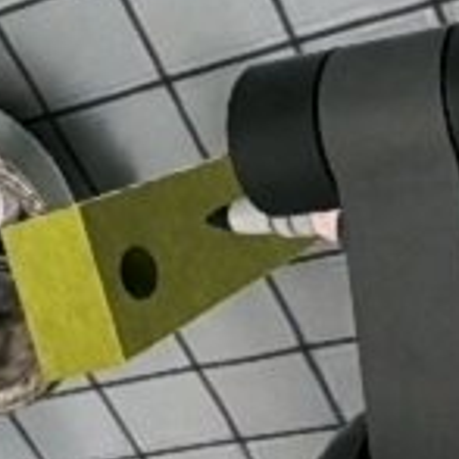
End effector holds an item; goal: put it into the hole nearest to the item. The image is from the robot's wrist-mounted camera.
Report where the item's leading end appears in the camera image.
(206, 220)
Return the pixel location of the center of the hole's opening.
(139, 272)
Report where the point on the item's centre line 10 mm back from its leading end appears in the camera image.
(245, 215)
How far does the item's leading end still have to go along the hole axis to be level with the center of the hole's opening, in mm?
24.4 mm
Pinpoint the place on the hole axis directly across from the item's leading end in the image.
(227, 248)
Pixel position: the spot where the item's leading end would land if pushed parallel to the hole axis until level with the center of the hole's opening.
(117, 246)
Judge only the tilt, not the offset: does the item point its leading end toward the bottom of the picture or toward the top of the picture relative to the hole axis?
Up
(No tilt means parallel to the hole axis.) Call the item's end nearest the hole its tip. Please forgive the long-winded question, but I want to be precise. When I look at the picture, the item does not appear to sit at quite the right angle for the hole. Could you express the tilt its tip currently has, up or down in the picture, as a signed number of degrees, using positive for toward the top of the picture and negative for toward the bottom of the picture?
+7°
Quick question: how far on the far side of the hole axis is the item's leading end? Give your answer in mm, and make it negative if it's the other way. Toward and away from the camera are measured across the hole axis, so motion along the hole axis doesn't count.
-5.1
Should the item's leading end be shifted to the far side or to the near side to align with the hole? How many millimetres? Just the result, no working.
Far side, 5.1 mm
